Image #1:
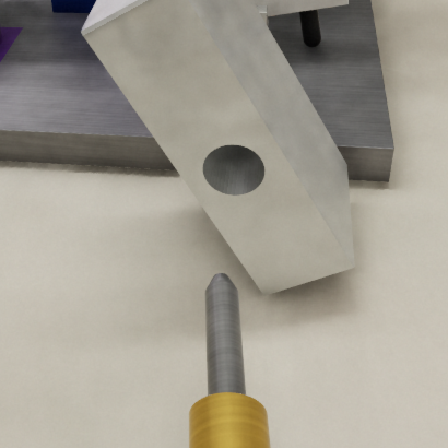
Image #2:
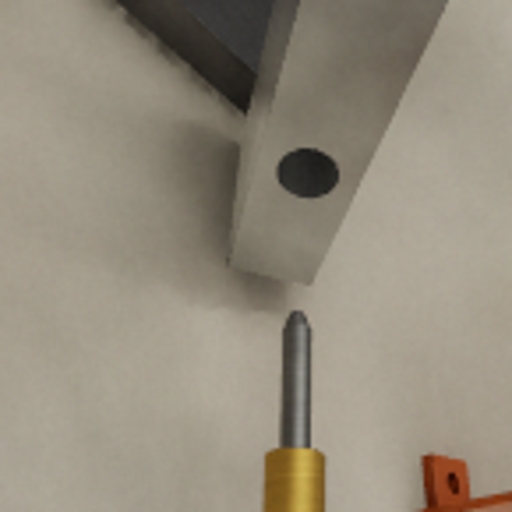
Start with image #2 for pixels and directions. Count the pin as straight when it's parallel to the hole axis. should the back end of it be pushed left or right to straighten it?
left
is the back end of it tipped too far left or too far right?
right
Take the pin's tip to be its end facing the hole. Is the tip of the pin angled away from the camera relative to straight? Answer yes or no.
no
